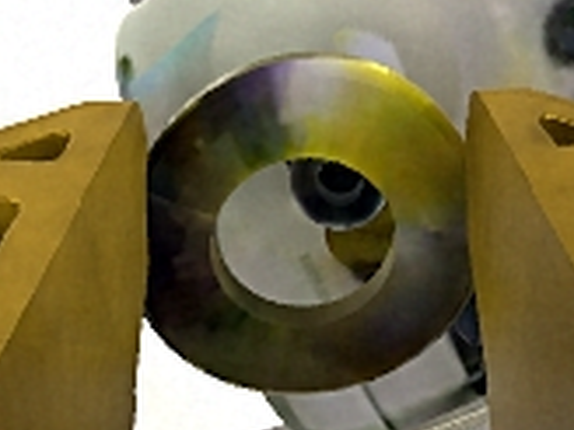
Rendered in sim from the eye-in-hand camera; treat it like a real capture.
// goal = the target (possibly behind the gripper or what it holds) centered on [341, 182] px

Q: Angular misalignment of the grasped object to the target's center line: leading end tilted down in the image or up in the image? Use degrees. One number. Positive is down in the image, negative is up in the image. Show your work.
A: Leading end at (301, 224)
10 mm back along its center line: (300, 262)
If it were straight, that would be at (299, 254)
The difference has a component of 8.4 px down in the image
At about 10.07 px/mm, that's 8.4 / 10.07 = 0.8 mm
Its rear end leans asin(0.8 / 10) = 5° that way, so its leading end points up in the image
So: -5
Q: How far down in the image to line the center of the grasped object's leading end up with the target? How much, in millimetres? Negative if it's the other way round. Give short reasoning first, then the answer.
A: Leading end at (301, 224), target at (341, 182)
Gap along the axis ≈ 11.4 mm
Pushed straight on, it lands at (303, 196)
Its miss has a component of 13.8 px down in the image
Scale that way ≈ 8.48 px/mm
Offset = 13.8 / 8.48 = 1.6 mm
So: -1.6
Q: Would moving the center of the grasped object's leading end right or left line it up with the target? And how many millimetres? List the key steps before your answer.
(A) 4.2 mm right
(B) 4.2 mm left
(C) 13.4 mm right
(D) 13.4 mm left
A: Leading end at (301, 224), target at (341, 182)
Gap along the axis ≈ 11.4 mm
Pushed straight on, it lands at (303, 196)
Its miss has a component of 37.7 px left
Scale that way ≈ 8.98 px/mm
Offset = 37.7 / 8.98 = 4.2 mm
So: A
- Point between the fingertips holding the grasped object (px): (306, 141)
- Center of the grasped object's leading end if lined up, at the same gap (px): (343, 209)
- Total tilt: 5 deg
